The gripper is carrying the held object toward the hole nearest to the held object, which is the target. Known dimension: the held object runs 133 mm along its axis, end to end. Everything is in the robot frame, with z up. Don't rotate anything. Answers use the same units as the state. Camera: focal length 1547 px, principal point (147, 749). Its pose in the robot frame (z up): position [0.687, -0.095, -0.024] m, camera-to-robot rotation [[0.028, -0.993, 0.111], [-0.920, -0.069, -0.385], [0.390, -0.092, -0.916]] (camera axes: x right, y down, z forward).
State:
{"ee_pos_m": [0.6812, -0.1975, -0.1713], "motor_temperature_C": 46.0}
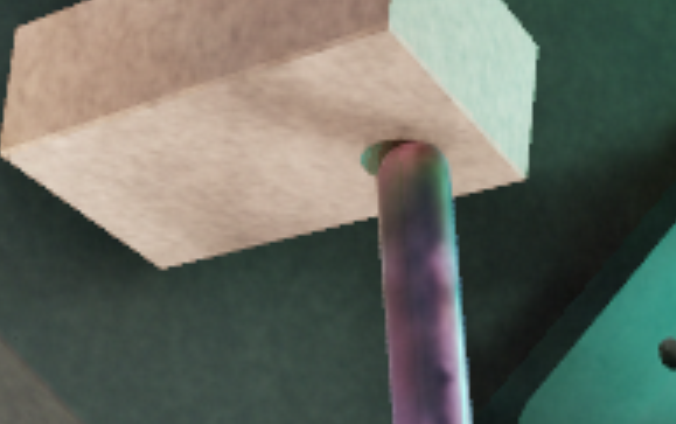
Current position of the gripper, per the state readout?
[0.6812, -0.1975, -0.1713]

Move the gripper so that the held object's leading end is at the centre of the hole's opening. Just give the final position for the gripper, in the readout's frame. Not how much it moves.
[0.6834, -0.1989, -0.1761]
